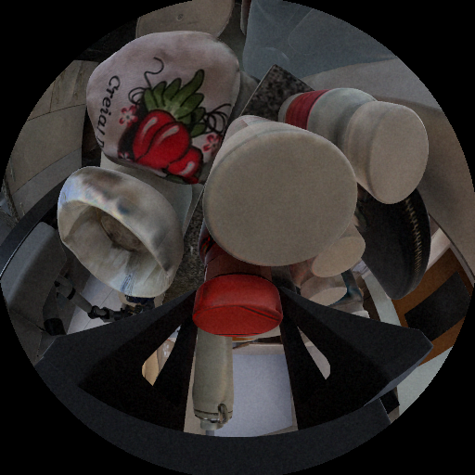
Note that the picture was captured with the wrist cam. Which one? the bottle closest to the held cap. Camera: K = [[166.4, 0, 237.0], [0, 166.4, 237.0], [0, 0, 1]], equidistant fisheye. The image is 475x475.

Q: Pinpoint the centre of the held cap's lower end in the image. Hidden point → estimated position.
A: (237, 298)
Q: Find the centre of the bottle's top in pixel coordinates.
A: (238, 291)
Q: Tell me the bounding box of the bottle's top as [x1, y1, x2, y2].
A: [203, 272, 273, 305]
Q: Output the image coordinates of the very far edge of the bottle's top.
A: (238, 305)
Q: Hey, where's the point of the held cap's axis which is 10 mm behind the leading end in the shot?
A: (237, 314)
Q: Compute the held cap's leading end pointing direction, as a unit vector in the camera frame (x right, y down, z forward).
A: [-0.01, -0.63, 0.78]
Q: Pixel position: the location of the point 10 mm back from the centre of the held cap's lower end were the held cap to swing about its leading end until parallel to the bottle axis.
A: (237, 315)
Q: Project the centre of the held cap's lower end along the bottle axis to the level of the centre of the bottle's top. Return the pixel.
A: (237, 291)
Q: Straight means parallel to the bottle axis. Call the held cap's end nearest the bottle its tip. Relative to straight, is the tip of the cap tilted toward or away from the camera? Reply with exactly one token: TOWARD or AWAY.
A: AWAY
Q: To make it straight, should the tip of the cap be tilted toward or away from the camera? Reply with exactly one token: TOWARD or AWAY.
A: TOWARD
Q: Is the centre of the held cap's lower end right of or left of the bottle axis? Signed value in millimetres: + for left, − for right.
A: 1
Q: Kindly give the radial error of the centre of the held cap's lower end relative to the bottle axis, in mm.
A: 1
